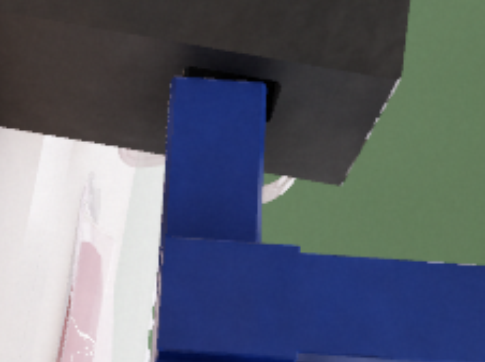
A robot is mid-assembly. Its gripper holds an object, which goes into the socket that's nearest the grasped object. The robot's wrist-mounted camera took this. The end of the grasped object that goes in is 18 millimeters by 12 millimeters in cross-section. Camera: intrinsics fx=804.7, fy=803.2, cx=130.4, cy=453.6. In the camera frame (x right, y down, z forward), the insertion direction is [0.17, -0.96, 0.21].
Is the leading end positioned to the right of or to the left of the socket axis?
Left
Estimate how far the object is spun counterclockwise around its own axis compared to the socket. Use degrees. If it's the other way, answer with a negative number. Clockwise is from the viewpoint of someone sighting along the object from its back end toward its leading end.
2
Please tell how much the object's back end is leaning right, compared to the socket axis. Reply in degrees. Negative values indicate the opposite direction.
6
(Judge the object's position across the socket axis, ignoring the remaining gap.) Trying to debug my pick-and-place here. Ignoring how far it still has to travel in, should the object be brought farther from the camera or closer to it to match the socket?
Farther
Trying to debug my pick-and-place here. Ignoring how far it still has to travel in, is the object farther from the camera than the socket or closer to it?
Closer
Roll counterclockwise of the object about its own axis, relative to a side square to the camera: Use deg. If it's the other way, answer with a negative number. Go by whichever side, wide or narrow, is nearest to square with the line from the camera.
-4
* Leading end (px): [215, 96]
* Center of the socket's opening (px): [228, 95]
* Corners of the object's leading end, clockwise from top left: [171, 72], [267, 78], [257, 119], [168, 113]
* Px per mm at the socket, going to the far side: 3.3
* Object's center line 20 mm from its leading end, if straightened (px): [200, 188]
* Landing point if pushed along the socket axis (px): [218, 81]
